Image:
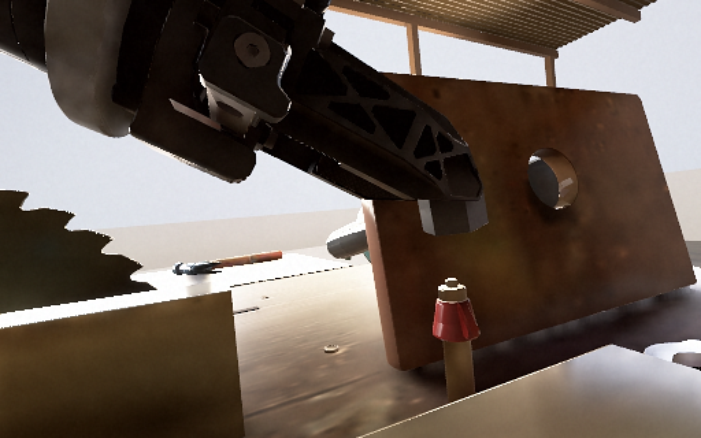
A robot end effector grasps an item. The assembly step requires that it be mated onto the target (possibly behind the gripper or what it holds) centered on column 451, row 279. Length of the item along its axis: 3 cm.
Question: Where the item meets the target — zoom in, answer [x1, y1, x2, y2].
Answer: [380, 180, 520, 320]
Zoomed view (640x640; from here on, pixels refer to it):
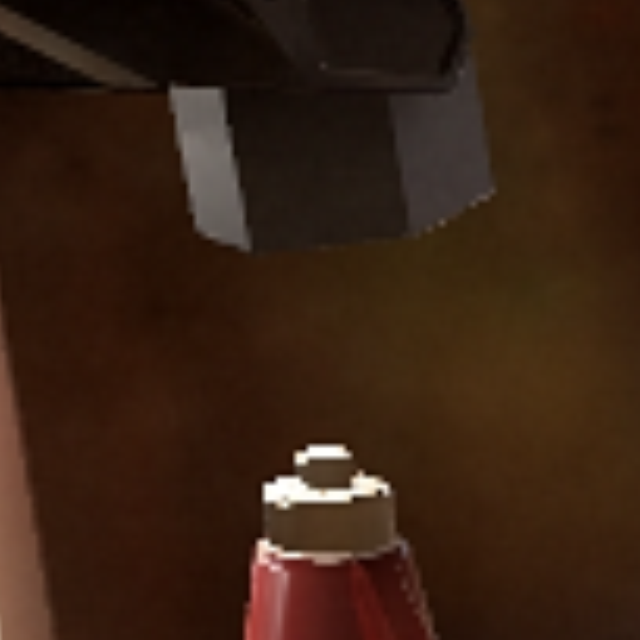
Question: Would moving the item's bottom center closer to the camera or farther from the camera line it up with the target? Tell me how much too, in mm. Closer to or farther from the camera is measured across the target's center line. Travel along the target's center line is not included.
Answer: Unclear from this view: somewhere between 5.0 mm closer and 6.0 mm farther. I'd look again from closer, or from another side.
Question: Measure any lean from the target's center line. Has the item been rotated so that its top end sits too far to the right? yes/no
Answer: no
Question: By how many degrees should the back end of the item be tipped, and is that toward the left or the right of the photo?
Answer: 5°, toward the right.
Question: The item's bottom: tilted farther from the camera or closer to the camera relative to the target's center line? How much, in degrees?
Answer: Farther, 10°
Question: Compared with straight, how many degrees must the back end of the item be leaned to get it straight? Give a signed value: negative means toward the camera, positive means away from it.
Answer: +10°
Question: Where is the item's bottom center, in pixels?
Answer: (340, 215)
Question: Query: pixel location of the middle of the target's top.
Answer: (323, 452)
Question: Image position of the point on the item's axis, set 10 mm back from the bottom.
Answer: (320, 103)
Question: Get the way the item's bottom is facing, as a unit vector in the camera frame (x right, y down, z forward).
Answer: [0.21, 0.96, 0.15]
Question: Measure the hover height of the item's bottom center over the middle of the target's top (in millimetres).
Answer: 20.9 mm
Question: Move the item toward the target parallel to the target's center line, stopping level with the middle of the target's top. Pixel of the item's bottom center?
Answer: (361, 454)
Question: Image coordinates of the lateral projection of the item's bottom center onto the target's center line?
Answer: (301, 217)
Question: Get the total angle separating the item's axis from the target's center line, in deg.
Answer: 11°
